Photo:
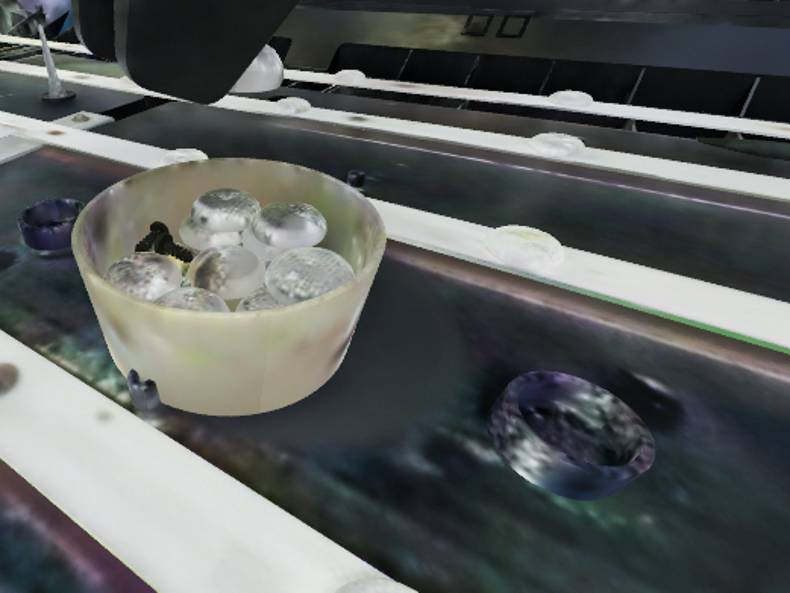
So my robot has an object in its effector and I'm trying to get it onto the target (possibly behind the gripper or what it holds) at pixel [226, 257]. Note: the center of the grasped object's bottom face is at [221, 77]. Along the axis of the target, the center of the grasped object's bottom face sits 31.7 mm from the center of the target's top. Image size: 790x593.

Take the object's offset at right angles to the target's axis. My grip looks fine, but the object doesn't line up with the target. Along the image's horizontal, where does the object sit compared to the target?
To the left of it.
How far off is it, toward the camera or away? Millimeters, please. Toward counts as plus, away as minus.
+7.1 mm
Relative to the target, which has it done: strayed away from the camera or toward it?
toward
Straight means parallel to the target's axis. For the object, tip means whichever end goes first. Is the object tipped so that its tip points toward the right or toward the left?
Its tip points toward the left.
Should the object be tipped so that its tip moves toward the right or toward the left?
Its tip should move toward the right.
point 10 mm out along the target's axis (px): [226, 209]
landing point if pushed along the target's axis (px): [223, 279]
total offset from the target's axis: 7.1 mm
